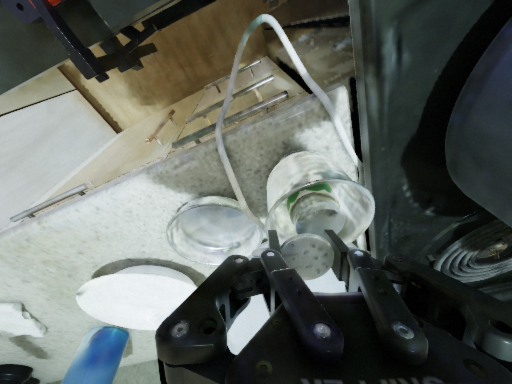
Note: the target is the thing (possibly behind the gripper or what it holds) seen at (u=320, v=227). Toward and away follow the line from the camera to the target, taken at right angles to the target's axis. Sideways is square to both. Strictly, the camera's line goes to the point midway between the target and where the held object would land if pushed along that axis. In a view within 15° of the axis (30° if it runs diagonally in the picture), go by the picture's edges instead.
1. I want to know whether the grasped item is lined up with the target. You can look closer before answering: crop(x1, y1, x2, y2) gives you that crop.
crop(200, 130, 360, 290)
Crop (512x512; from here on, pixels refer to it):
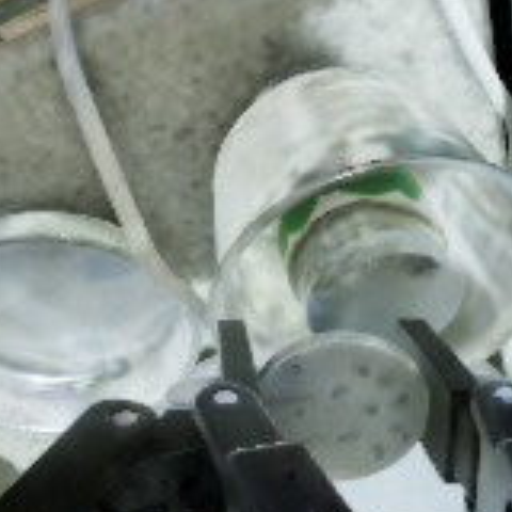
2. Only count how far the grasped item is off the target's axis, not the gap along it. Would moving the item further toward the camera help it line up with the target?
No
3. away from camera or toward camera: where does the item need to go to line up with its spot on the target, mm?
away from camera, 10.5 mm
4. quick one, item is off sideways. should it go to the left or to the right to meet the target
to the right
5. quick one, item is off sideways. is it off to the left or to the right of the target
to the left
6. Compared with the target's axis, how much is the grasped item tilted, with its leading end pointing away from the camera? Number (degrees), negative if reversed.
16.1
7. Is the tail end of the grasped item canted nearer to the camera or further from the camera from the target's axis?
nearer
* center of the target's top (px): (385, 310)
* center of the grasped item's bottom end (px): (335, 401)
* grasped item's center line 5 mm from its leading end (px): (339, 416)
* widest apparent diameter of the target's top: 161 px
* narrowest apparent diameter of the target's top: 99 px
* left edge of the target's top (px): (310, 333)
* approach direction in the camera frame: [-0.06, -0.62, 0.78]
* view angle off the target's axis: 51.8 degrees
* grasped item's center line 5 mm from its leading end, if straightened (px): (341, 421)
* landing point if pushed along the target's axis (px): (307, 306)
